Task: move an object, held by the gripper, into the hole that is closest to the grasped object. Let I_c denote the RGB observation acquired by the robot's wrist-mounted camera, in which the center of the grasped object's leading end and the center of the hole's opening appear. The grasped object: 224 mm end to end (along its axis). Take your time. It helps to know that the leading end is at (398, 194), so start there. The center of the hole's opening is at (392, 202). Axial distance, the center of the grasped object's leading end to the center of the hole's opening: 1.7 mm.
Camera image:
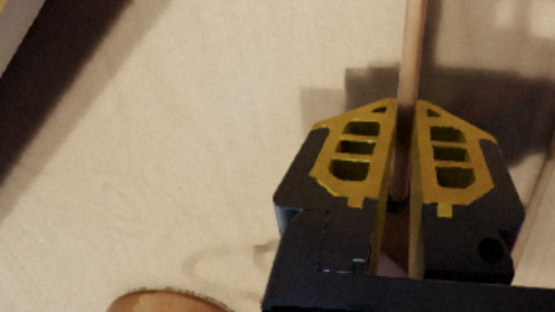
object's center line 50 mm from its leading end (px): (406, 105)
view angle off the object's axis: 37 degrees
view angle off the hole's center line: 36 degrees
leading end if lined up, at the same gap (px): (392, 200)
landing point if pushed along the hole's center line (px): (398, 196)
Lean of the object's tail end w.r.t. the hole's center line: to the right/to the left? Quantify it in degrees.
left, 1 degree
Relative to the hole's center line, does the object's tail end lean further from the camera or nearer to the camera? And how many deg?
0 degrees
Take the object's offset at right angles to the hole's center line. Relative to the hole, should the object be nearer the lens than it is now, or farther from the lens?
Nearer
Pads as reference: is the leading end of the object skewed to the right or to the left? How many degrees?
0 degrees
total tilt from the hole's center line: 1 degree
